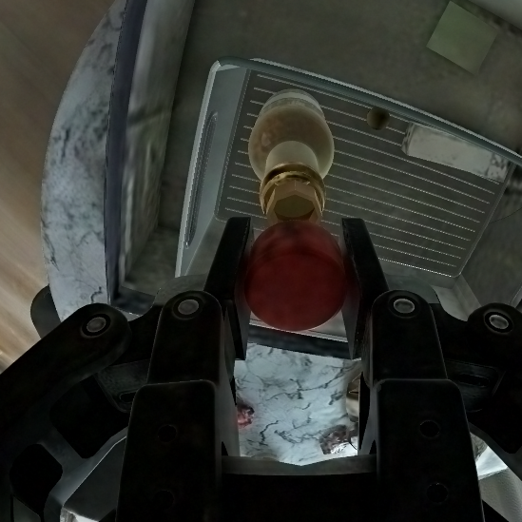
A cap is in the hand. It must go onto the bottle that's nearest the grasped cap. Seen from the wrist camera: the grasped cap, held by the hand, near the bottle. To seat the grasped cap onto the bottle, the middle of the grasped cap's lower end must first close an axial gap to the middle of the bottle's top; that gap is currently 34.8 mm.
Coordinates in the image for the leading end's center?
(295, 262)

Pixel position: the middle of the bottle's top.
(293, 216)

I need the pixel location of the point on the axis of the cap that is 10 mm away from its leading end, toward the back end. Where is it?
(296, 284)

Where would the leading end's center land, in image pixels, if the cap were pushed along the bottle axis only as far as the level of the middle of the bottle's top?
(294, 207)

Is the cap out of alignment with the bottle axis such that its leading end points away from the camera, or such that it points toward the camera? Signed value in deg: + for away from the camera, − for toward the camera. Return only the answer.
0

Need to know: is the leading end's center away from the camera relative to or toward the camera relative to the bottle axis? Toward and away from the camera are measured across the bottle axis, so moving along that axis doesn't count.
Toward

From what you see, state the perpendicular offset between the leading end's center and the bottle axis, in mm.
3.7
